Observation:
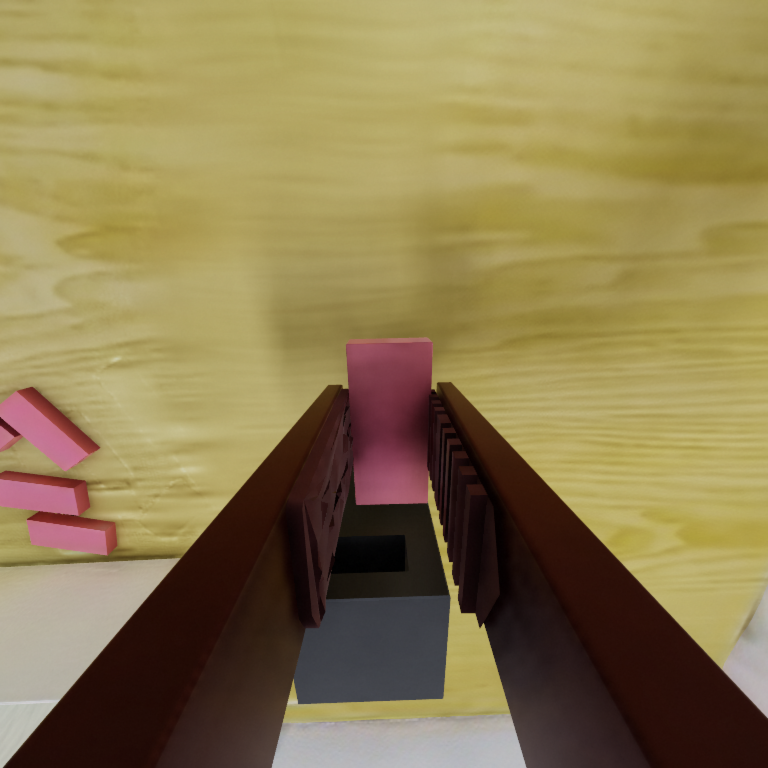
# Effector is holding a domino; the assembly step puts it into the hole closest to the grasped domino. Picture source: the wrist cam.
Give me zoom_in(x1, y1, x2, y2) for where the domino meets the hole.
zoom_in(230, 290, 560, 620)
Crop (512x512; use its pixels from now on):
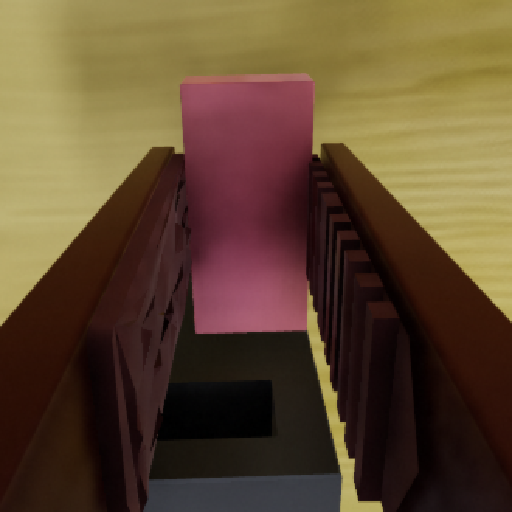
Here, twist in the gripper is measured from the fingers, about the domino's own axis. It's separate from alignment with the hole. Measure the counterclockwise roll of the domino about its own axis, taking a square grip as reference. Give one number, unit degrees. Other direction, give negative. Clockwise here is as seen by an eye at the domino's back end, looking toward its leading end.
1.3
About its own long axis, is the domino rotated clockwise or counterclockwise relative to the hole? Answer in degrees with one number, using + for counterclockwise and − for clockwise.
-0.4
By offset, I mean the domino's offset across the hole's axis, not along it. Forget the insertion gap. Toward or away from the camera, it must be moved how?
Toward the camera
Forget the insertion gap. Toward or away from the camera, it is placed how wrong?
Too far away from the camera
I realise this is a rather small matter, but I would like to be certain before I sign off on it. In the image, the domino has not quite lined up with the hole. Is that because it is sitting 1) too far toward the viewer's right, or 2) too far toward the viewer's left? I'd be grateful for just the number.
1
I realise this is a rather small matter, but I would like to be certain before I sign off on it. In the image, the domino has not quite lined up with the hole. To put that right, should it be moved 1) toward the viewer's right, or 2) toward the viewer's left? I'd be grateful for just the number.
2
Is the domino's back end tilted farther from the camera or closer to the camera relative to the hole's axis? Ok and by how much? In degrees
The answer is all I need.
closer, 0.1°
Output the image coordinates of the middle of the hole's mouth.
[207, 408]
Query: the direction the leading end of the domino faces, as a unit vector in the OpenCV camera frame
[0.02, 0.95, 0.31]
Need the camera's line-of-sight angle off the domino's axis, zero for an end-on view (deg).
50.4°
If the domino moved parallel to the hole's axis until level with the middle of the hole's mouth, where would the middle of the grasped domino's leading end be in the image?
[251, 379]
